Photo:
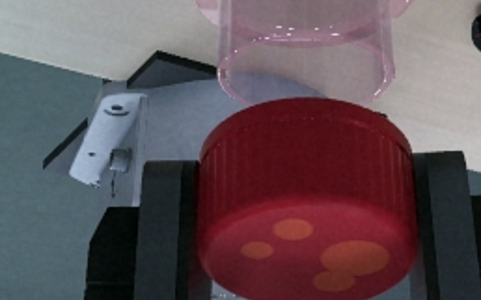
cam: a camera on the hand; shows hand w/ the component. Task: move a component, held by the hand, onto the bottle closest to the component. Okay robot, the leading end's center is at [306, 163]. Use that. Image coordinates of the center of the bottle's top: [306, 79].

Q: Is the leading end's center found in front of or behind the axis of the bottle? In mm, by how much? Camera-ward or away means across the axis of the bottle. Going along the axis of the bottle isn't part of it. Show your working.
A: Leading end at [306, 163], bottle at [306, 79]
Gap along the axis ≈ 11.4 mm
Pushed straight on, it lands at [305, 89]
Its miss has a component of 10.7 px away from the viewer
Scale that way ≈ 3.27 px/mm
Offset = 10.7 / 3.27 = 3.3 mm
Answer: 3.3 mm behind

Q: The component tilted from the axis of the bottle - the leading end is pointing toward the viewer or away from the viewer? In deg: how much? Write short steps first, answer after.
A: If it were straight, the component would be seen about 67° from end-on
It's seen about 54° from end-on
Its tail end leans 67 - 54 = 13° toward the viewer, so its leading end points away from the viewer
Answer: 13° away

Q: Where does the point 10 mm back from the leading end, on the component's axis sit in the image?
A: [306, 224]

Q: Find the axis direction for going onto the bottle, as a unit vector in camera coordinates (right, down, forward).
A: [-0.01, -0.92, 0.38]

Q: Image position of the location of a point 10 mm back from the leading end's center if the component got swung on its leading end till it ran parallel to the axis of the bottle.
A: [307, 231]
